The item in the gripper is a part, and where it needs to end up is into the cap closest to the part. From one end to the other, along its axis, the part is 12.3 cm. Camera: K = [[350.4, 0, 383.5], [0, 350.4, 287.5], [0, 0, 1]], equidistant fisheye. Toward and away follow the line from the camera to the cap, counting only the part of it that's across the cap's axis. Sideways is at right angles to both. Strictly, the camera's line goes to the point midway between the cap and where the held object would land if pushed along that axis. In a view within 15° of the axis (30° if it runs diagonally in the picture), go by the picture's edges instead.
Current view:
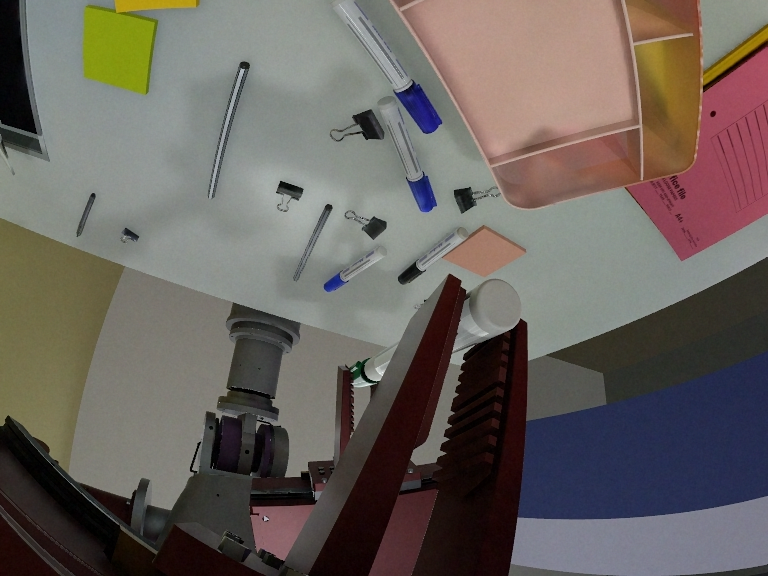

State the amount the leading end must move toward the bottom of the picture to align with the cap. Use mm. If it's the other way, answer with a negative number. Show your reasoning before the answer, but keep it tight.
Leading end at (375, 369), cap at (372, 370)
Gap along the axis ≈ 13.2 mm
Pushed straight in, it lands at (370, 372)
Its miss has a component of 0.5 px toward the bottom of the picture
Scale that way ≈ 1.67 px/mm
Offset = 0.5 / 1.67 = 0.3 mm
Answer: -0.3
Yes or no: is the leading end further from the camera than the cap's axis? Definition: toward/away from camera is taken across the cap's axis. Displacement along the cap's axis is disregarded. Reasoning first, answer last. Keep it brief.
Leading end at (375, 369), cap at (372, 370)
Gap along the axis ≈ 13.2 mm
Pushed straight in, it lands at (370, 372)
Its miss has a component of 3.2 px nearer to the camera
Scale that way ≈ 1.61 px/mm
Offset = 3.2 / 1.61 = 2.0 mm
Answer: No
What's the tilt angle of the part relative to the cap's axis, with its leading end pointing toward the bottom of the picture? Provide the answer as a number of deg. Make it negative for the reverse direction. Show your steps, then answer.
Leading end at (375, 369)
50 mm back along its center line: (404, 355)
If it were straight, that would be at (405, 352)
The difference has a component of 1.4 px toward the bottom of the picture
At about 2.34 px/mm, that's 1.4 / 2.34 = 0.6 mm
Its rear end leans asin(0.6 / 50) = 1° that way, so its leading end points toward the top of the picture
Answer: -1
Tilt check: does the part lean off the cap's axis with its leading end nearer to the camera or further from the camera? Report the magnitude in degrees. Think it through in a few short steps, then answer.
If it were straight, the part would be seen about 17° from end-on
It's seen about 16° from end-on
Its rear end leans 17 - 16 = 1° nearer to the camera, so its leading end points further from the camera
Answer: 1° further
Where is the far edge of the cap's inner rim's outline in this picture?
(382, 364)
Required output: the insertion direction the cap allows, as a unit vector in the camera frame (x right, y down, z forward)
[-0.27, 0.36, 0.89]
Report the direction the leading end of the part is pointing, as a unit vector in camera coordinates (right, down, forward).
[-0.27, 0.34, 0.90]
